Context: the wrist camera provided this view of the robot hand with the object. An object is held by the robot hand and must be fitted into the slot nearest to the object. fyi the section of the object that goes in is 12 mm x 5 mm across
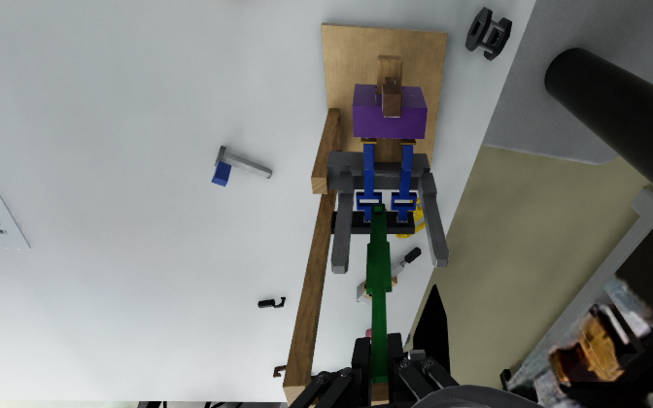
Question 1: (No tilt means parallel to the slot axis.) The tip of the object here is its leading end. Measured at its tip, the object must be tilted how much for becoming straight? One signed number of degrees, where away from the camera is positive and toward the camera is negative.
-6°
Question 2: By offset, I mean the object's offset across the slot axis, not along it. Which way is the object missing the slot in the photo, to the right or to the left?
It's missing it to the right.
